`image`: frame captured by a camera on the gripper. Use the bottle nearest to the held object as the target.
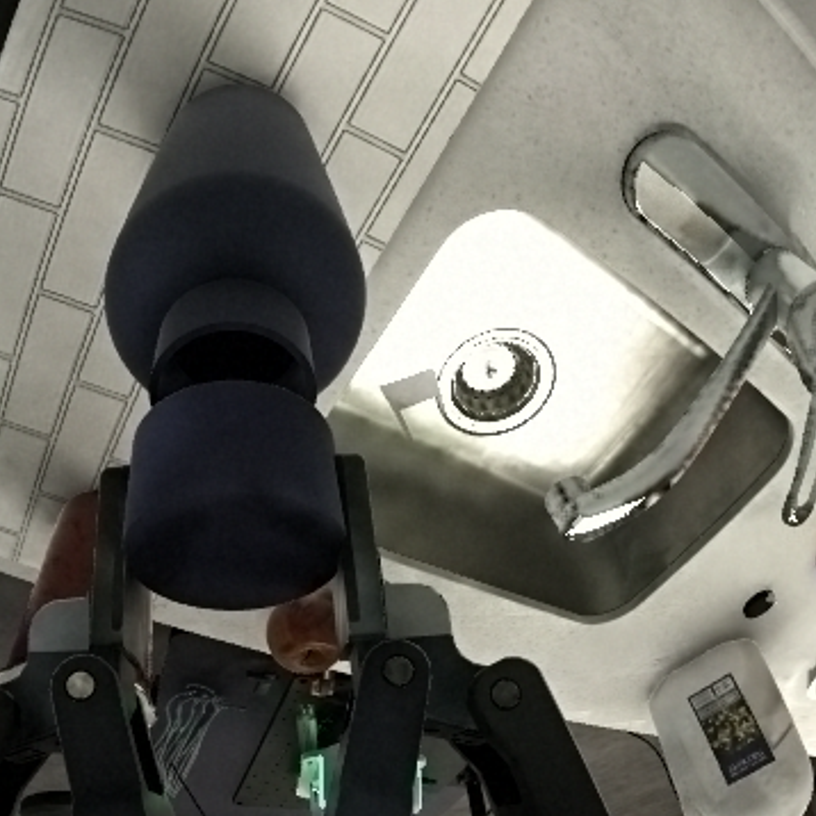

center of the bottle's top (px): [232, 396]
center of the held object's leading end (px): [233, 450]
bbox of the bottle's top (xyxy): [148, 321, 316, 460]
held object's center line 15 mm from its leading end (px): [234, 508]
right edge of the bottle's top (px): [317, 398]
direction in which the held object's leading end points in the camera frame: [-0.02, -0.77, 0.64]
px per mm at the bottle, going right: 4.6
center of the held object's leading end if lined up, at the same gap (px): [232, 424]
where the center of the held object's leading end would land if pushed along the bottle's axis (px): [234, 421]
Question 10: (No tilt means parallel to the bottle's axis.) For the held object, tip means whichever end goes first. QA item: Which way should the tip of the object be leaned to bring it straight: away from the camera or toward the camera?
The tip should be leaned 11° away from the camera.
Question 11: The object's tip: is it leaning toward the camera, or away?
toward
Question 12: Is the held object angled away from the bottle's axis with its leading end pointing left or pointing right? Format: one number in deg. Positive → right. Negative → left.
-2
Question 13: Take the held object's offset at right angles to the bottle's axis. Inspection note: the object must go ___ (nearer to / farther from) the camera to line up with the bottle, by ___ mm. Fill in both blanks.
Nearer to, 6.9 mm
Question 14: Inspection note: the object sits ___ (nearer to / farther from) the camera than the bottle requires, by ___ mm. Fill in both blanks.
Farther from, 6.9 mm
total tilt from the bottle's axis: 11°
